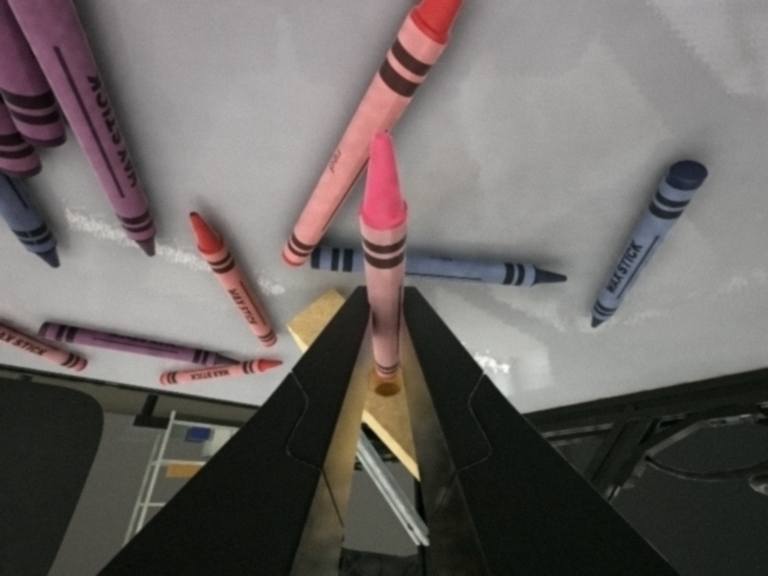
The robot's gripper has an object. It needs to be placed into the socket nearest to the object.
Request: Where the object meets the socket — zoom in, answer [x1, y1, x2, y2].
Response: [330, 330, 430, 430]
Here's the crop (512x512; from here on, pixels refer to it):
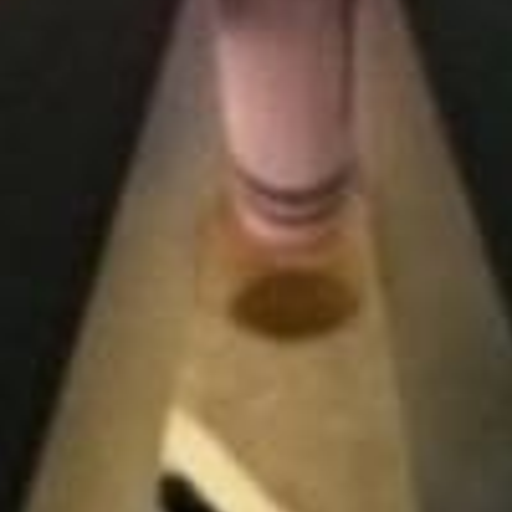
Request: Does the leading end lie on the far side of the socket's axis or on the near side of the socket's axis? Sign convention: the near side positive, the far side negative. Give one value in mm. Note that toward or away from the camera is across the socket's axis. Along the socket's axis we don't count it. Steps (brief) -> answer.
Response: Leading end at x=294, y=201, socket at x=290, y=250
Gap along the axis ≈ 1.2 mm
Pushed straight in, it lands at x=295, y=207
Its miss has a component of 42.6 px to the far side
Scale that way ≈ 14.13 px/mm
Offset = 42.6 / 14.13 = 3.0 mm
Answer: -3.0
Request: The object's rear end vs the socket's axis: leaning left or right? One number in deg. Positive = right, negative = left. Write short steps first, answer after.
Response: Leading end at x=294, y=201
30 mm back along its center line: x=290, y=18
If it were straight, that would be at x=283, y=24
The difference has a component of 7.1 px right
At about 18.07 px/mm, that's 7.1 / 18.07 = 0.4 mm
Its rear end leans asin(0.4 / 30) = 1° that way, so its leading end points left
Answer: 1
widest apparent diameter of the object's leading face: 116 px
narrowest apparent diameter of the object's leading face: 111 px
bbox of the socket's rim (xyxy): [200, 163, 381, 341]
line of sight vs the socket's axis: 17°
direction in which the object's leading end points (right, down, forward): [0.02, 0.53, 0.85]
